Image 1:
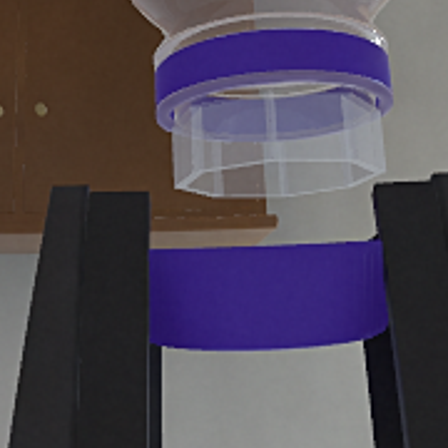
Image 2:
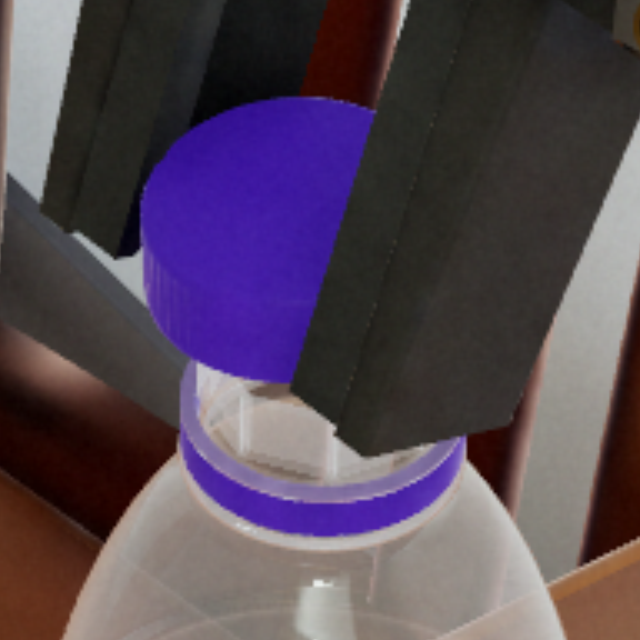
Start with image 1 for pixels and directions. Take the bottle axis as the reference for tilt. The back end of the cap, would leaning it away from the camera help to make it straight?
No
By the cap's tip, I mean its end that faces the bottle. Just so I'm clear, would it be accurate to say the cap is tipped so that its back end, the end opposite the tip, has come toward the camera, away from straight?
No
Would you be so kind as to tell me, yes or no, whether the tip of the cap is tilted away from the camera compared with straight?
No
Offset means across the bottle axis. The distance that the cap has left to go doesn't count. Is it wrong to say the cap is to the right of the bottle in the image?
Yes
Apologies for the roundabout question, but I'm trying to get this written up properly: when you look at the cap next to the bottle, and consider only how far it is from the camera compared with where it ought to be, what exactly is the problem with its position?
It's too far from the camera
